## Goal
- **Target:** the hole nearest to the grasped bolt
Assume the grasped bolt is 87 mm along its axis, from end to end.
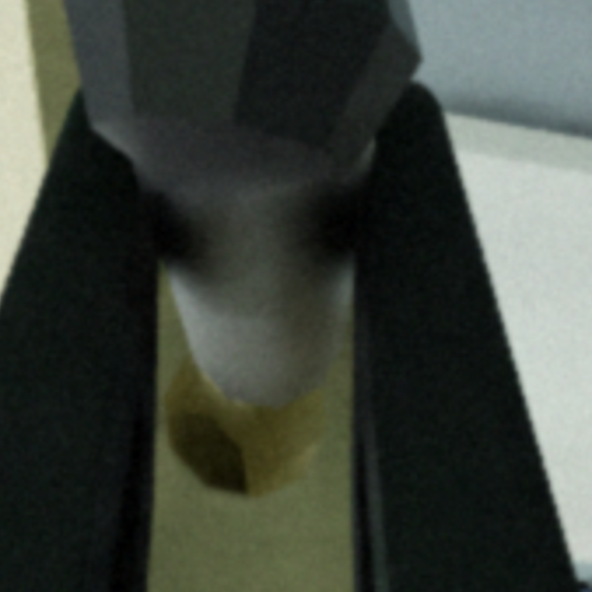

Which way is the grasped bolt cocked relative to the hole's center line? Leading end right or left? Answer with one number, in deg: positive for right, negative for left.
13.1
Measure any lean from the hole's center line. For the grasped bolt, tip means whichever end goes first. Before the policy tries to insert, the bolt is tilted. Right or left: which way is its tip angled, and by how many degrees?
Right, 13.1 degrees
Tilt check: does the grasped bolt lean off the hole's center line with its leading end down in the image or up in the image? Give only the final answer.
up
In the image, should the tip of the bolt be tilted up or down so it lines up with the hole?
down
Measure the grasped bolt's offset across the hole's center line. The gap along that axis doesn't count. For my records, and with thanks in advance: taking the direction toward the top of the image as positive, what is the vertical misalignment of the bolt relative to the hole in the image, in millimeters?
+2 mm
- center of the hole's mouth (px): (245, 414)
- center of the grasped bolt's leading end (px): (266, 330)
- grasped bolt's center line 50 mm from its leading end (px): (253, 187)
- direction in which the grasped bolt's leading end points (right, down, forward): [0.10, 0.25, 0.96]
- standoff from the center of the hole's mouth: 18 mm
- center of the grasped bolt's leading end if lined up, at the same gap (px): (298, 364)
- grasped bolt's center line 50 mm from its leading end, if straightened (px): (474, 108)
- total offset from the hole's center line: 3 mm
